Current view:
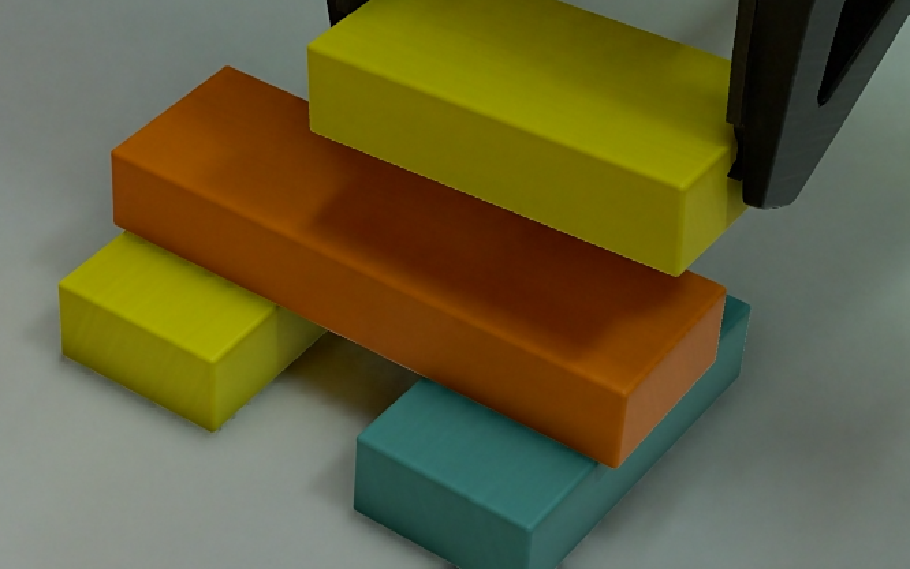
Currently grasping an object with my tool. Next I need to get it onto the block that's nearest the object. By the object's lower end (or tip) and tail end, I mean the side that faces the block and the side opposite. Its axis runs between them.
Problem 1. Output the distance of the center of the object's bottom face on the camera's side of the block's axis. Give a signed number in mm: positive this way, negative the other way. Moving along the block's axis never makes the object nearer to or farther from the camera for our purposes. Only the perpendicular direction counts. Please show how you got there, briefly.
Lower end at [545, 151], block at [411, 216]
Gap along the axis ≈ 19.9 mm
Pushed straight on, it lands at [534, 263]
Its miss has a component of 37.7 px closer to the camera
Scale that way ≈ 4.39 px/mm
Offset = 37.7 / 4.39 = 8.6 mm
=> 8.6
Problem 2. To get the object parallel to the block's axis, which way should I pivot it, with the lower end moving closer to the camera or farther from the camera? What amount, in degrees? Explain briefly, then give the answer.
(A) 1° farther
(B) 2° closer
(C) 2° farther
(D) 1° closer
Lower end at [545, 151]
10 mm back along its center line: [547, 90]
If it were straight, that would be at [551, 91]
The difference has a component of 1.6 px farther from the camera
At about 4.32 px/mm, that's 1.6 / 4.32 = 0.4 mm
Its tail end leans asin(0.4 / 10) = 2° that way, so its lower end points closer to the camera
=> C
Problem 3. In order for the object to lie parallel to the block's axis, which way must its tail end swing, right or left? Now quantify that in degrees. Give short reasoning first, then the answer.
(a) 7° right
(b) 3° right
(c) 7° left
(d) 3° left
Lower end at [545, 151]
10 mm back along its center line: [547, 90]
If it were straight, that would be at [551, 91]
The difference has a component of 4.4 px left
At about 7.48 px/mm, that's 4.4 / 7.48 = 0.6 mm
Its tail end leans asin(0.6 / 10) = 3° that way, so its lower end points right
=> b
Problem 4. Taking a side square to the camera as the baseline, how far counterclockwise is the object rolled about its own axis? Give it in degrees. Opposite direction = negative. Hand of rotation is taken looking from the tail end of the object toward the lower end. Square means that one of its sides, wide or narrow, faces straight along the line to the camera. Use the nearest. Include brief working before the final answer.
Across its lower end, its midline runs from [370, 84] to [735, 224]
Square to the camera, that would run from [329, 146] to [763, 156]
So it's rolled about 32° clockwise
=> -32
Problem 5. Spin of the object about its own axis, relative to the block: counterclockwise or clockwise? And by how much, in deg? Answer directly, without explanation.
Clockwise, 1°
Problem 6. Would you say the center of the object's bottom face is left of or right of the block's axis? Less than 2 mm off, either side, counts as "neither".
Right
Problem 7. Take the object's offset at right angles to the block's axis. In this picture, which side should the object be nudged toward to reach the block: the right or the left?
It should be nudged toward the left.
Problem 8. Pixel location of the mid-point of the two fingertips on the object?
[557, 112]
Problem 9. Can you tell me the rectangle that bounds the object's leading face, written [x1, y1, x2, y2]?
[308, 39, 789, 280]
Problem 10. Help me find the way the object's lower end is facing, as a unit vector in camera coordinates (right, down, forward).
[0.02, 0.80, 0.60]
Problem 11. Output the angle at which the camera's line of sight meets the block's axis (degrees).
52°
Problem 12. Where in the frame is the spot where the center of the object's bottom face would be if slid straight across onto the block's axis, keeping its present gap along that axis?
[417, 104]
